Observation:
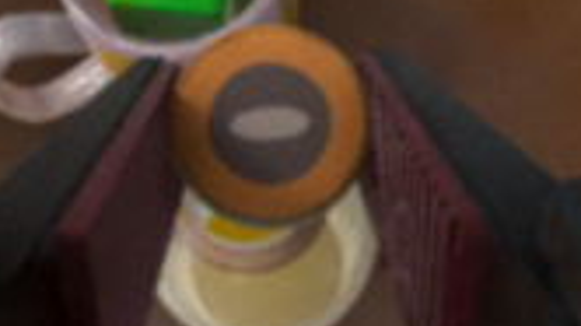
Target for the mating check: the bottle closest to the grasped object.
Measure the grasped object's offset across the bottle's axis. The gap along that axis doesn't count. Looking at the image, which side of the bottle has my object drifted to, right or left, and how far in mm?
Right, 5.3 mm
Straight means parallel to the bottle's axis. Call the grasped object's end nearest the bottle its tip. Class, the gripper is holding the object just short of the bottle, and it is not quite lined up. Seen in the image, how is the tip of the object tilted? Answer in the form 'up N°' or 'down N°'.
up 7.5°
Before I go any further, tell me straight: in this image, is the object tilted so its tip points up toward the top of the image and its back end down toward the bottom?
Yes
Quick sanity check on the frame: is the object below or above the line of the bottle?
Above
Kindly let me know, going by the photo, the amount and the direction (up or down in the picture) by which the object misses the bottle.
Up, 3.3 mm
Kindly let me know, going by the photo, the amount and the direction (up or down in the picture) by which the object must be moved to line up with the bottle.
Down, 3.3 mm
